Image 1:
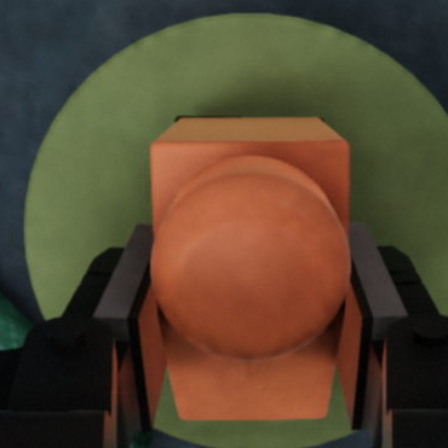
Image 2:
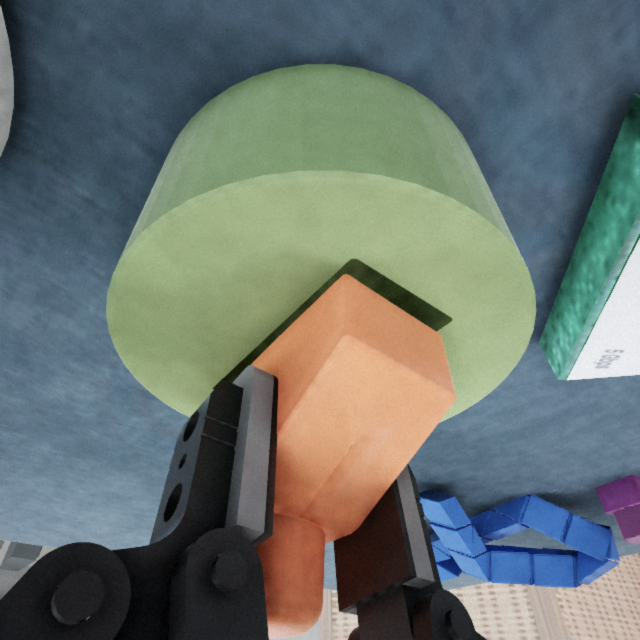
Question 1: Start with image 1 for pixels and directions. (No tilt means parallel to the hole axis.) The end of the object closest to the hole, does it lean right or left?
It leans left.

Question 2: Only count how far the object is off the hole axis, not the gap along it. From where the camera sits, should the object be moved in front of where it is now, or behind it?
behind

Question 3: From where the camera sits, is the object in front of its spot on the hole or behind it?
in front

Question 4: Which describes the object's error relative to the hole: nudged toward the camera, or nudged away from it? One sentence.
It's nudged toward the camera.

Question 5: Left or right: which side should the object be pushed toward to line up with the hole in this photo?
left

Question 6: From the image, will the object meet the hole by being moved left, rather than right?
Yes

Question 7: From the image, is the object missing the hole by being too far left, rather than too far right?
No
